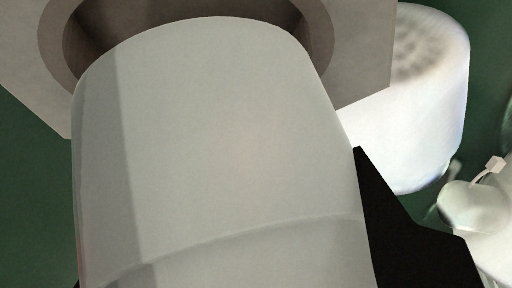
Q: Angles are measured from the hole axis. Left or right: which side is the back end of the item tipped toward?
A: Right
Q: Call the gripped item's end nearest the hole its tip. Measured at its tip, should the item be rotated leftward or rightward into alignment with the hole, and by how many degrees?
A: Rightward, 11°
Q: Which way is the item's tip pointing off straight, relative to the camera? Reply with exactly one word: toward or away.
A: toward
